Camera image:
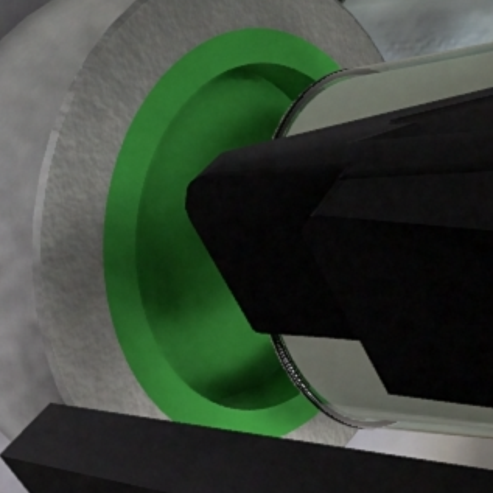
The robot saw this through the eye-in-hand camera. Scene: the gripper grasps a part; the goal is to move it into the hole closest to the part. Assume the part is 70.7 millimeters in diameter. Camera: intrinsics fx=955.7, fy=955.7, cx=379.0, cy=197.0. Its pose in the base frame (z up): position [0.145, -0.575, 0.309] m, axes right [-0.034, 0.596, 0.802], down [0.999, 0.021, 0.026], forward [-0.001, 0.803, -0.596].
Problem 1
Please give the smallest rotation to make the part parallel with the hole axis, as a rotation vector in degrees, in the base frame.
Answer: [1, 6, 0]

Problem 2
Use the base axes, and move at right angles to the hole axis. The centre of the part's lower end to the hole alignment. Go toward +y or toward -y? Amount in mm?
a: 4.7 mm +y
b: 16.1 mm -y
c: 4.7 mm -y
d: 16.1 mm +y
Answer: c

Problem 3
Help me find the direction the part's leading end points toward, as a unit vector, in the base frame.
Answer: [0.10, -0.01, -1.00]

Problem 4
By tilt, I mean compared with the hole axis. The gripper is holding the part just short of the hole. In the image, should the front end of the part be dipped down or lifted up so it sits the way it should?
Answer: up

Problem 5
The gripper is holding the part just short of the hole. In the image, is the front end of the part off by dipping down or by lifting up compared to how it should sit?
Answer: down

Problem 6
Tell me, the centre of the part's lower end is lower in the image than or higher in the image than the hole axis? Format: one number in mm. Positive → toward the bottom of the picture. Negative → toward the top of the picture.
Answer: 0.6

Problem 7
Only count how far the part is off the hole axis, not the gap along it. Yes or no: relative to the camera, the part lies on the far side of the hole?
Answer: Yes

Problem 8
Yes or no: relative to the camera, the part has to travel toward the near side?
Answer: Yes

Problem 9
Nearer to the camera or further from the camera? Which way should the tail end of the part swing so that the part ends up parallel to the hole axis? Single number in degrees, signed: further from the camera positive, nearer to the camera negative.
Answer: 0

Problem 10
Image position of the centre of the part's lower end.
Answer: (375, 246)

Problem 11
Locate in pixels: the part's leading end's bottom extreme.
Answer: (377, 428)

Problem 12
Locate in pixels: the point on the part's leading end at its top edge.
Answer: (373, 71)

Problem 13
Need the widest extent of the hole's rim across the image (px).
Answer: 347 px

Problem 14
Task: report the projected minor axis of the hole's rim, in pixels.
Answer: 240 px

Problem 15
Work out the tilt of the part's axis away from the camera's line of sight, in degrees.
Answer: 54 deg

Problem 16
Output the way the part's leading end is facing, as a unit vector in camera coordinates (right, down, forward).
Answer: [-0.81, 0.07, 0.58]

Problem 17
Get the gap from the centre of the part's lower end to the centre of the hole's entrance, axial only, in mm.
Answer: 23.1 mm

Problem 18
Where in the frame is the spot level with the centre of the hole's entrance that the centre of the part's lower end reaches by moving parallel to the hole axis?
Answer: (288, 239)
